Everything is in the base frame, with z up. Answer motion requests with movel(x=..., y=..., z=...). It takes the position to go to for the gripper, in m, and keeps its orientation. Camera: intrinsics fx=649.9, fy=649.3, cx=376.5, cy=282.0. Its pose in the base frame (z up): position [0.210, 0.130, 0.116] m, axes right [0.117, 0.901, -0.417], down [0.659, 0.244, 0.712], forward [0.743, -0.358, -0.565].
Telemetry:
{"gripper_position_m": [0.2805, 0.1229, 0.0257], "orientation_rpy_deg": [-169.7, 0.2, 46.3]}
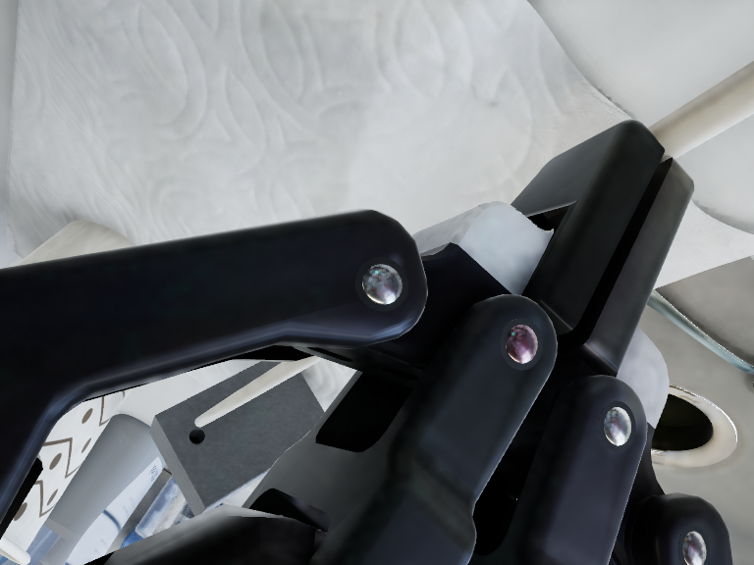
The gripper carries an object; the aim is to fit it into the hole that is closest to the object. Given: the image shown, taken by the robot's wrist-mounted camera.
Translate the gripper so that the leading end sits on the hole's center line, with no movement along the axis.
movel(x=0.2814, y=0.1244, z=0.0239)
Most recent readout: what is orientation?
[-169.7, 0.2, 46.3]
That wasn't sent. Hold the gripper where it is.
movel(x=0.2805, y=0.1229, z=0.0257)
